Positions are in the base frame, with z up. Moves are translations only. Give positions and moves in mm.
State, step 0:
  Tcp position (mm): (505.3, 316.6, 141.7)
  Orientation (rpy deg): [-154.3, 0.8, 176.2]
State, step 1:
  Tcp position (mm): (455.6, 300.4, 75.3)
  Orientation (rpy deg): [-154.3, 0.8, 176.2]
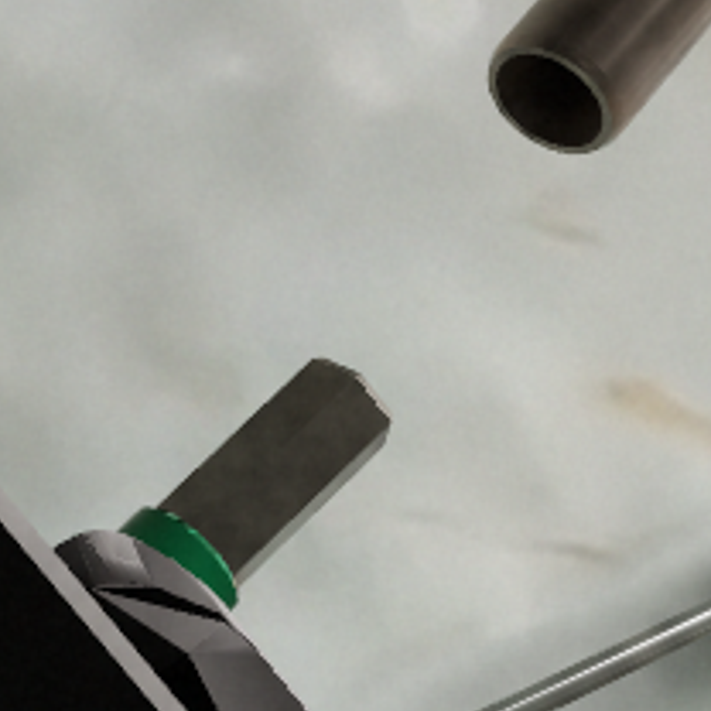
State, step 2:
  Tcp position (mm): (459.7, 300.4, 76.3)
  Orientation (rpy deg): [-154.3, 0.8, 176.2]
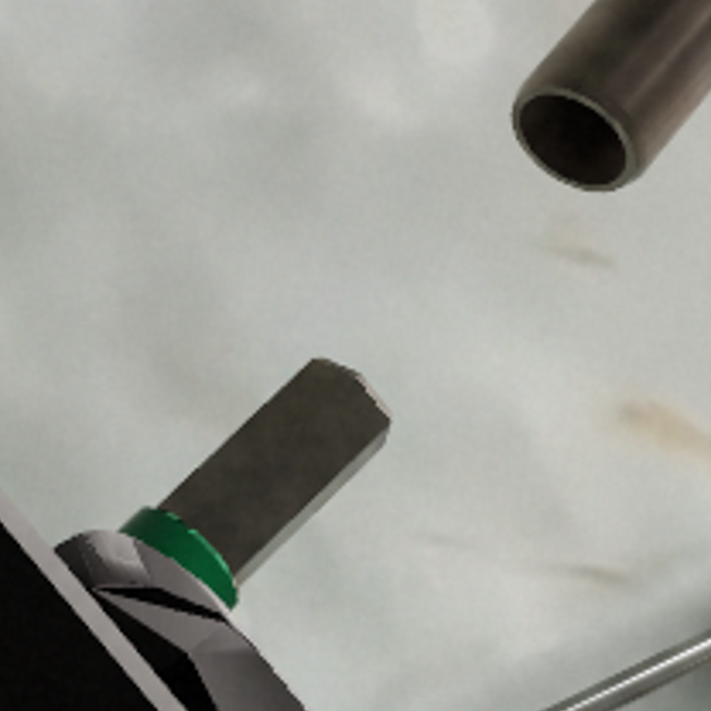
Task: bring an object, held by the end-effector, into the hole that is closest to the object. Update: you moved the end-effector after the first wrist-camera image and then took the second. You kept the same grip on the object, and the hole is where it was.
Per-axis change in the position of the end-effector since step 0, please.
(-45.6, -16.2, -65.4)

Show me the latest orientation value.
[-154.3, 0.8, 176.2]

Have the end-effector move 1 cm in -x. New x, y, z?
(449.7, 300.4, 76.3)
